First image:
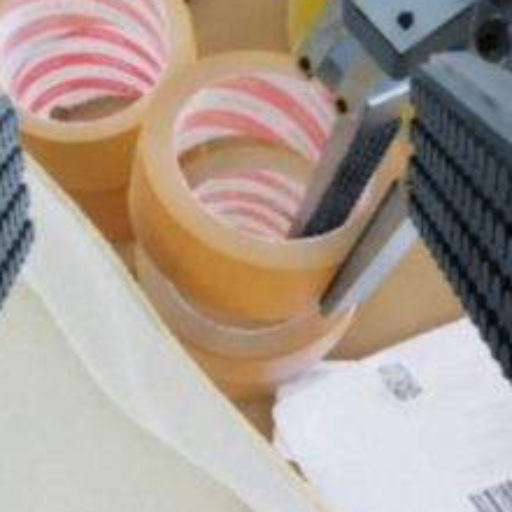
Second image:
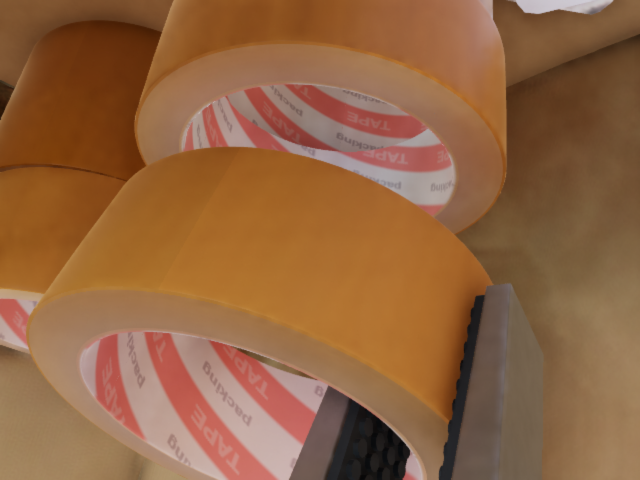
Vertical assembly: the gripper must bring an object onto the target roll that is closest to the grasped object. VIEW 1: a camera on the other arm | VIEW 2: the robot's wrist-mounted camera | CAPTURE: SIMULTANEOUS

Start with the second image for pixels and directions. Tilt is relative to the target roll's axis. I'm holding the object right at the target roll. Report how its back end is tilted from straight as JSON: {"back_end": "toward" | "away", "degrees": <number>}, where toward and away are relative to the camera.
{"back_end": "toward", "degrees": 12.7}
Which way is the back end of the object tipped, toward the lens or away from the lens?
Toward the lens
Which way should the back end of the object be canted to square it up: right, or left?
It should be canted right.
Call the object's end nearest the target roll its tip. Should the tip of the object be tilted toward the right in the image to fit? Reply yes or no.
no
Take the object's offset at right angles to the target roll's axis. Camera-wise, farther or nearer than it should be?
Nearer
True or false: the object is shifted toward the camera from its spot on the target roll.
True
